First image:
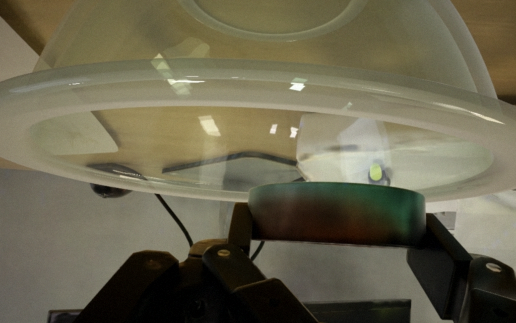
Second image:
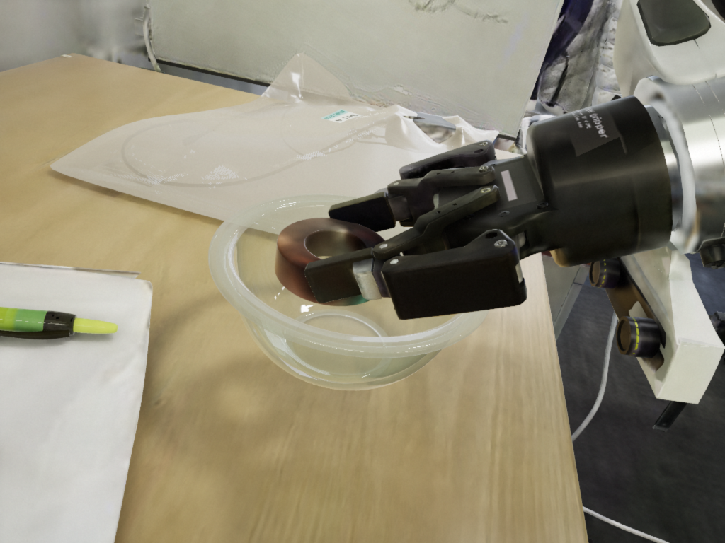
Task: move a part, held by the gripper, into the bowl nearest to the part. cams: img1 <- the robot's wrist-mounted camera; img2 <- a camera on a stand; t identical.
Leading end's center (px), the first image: [333, 194]
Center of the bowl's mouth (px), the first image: [259, 179]
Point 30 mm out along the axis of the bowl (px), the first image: [254, 264]
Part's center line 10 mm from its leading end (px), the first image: [333, 220]
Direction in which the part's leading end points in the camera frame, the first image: [0.06, -0.98, 0.20]
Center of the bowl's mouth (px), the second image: [354, 254]
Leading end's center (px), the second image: [331, 272]
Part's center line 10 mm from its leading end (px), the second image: [333, 258]
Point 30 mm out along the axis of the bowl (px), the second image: [362, 213]
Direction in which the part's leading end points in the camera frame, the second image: [-0.16, 0.83, 0.54]
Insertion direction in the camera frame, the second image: [-0.16, 0.82, 0.54]
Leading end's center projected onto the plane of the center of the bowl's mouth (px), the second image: [330, 275]
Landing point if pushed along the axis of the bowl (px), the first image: [333, 188]
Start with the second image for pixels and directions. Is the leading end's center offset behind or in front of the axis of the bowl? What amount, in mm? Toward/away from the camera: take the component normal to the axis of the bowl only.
28.5 mm in front
